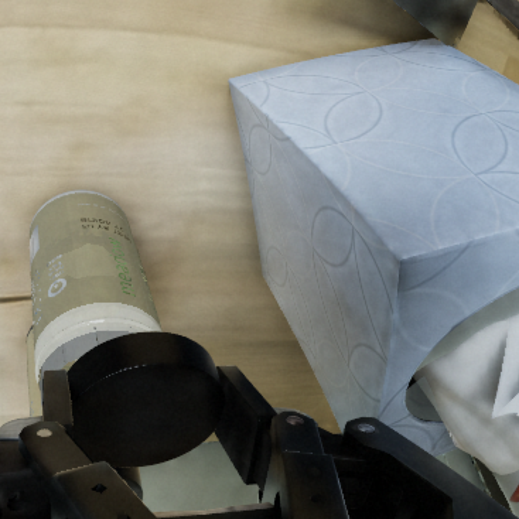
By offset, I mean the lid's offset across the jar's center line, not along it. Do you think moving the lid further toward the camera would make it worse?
Yes
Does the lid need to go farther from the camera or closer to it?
Farther from the camera, by 6.0 mm.
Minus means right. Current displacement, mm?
-10.6 mm
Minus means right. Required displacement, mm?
10.6 mm
